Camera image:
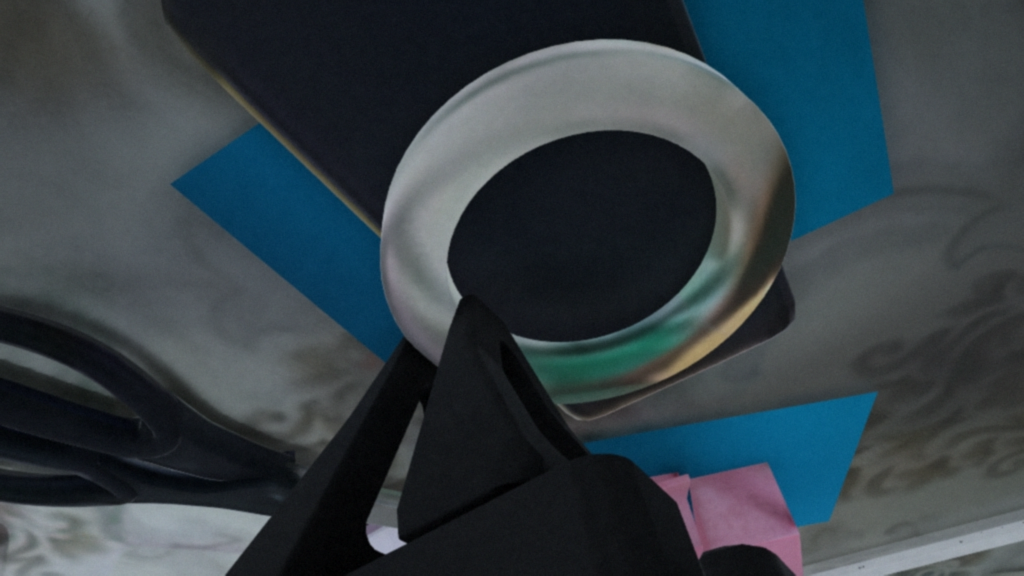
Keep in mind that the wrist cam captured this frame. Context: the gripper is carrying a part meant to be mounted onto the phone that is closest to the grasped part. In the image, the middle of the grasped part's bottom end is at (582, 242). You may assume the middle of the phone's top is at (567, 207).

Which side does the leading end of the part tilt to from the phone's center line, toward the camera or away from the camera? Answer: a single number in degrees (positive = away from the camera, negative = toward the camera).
4
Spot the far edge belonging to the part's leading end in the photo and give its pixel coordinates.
(617, 369)
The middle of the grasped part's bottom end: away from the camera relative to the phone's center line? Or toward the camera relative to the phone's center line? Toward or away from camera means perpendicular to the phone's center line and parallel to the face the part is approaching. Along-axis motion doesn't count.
away
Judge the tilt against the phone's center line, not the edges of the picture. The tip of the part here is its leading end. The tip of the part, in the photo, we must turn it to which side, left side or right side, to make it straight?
right
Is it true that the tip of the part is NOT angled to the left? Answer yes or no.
no
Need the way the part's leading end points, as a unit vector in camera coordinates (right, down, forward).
[-0.12, -0.62, 0.78]
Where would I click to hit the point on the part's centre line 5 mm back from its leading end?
(586, 254)
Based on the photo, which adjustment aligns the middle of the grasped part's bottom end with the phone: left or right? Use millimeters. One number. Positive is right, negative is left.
-1
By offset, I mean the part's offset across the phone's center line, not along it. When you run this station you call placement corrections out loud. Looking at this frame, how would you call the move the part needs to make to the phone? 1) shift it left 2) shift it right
1
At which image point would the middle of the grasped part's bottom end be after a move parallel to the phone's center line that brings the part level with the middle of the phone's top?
(577, 226)
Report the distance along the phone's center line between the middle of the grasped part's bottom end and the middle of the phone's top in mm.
6 mm
